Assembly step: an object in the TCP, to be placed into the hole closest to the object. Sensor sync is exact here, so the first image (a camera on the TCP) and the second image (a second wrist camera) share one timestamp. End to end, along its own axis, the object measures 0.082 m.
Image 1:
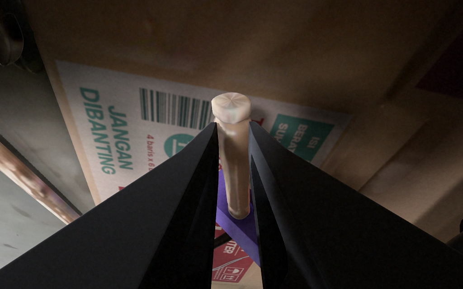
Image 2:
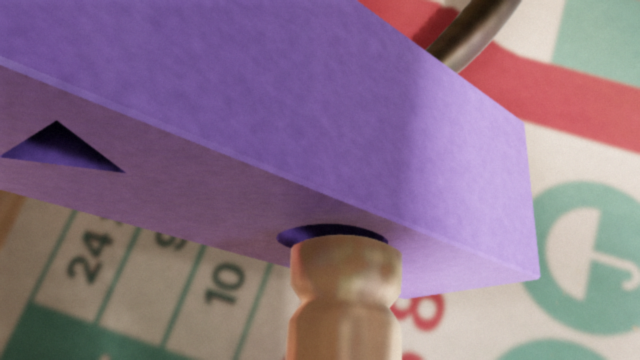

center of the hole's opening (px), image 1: (241, 207)
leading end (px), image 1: (239, 209)
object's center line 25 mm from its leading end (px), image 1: (237, 186)
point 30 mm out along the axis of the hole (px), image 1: (239, 179)
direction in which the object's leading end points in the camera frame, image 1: [0.07, 0.76, 0.64]
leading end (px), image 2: (347, 249)
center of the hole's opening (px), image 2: (332, 241)
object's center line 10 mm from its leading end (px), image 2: (345, 325)
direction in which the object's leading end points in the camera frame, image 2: [0.04, -0.93, 0.37]
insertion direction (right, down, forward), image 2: [0.02, -0.93, 0.37]
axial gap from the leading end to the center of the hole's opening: 2 mm
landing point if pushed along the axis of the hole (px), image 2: (347, 235)
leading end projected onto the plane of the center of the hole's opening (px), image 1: (239, 211)
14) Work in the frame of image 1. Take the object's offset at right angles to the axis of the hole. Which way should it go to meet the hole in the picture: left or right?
Right
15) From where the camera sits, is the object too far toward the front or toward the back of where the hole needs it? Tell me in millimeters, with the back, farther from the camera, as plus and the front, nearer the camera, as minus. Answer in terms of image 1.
-3 mm
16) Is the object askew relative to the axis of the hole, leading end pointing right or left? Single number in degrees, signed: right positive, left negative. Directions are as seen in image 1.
-1.2
